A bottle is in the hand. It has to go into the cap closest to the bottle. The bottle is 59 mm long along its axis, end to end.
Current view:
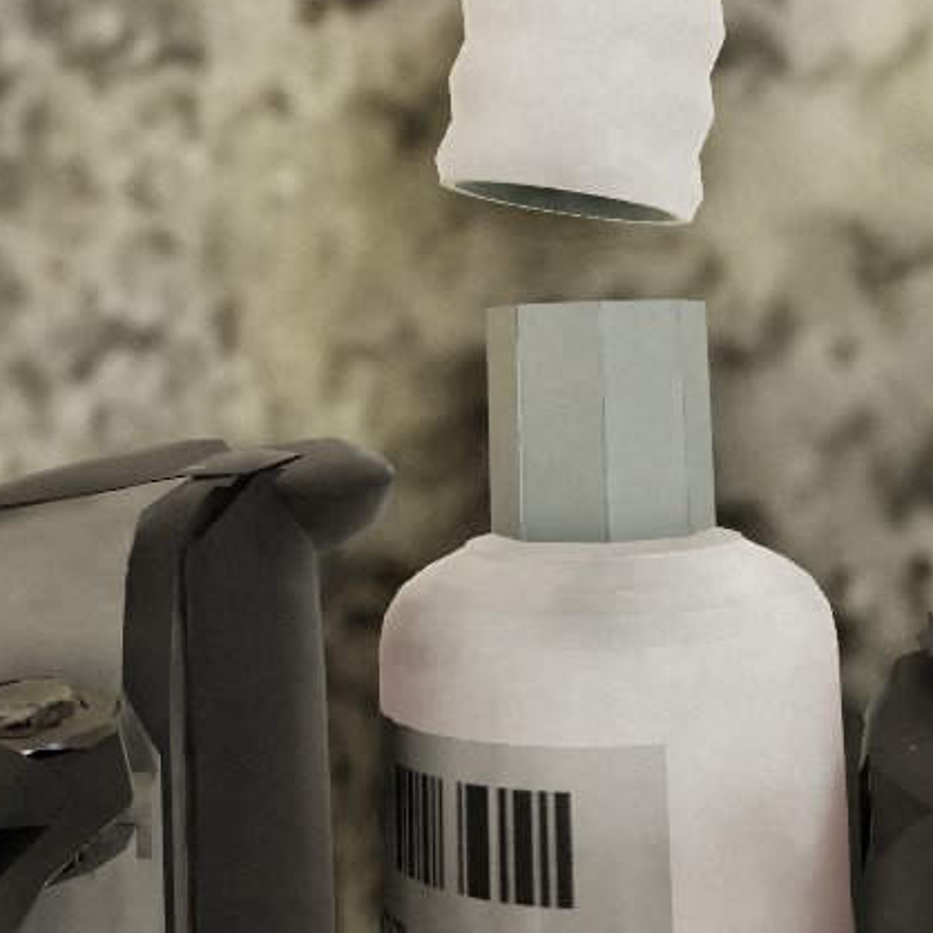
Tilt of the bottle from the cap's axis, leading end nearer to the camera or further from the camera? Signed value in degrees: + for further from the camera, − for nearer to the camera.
-0.2
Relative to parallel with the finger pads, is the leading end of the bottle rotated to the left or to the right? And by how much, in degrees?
0.5° right
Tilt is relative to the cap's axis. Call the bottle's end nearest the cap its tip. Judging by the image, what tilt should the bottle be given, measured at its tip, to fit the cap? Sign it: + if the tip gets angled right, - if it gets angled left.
10.5°
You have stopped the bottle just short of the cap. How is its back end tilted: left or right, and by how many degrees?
Right, 10.5°
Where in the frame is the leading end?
[595, 304]
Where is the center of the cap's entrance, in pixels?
[565, 201]
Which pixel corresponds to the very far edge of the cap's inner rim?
[565, 213]
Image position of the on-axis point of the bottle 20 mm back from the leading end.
[605, 586]
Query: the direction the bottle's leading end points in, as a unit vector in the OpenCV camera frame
[-0.03, -0.98, 0.18]
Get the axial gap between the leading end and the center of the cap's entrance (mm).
7.6
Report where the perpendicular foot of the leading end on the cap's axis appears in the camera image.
[550, 299]
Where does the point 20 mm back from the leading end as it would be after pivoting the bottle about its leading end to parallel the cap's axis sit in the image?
[554, 583]
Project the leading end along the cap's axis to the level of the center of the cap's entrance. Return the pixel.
[610, 203]
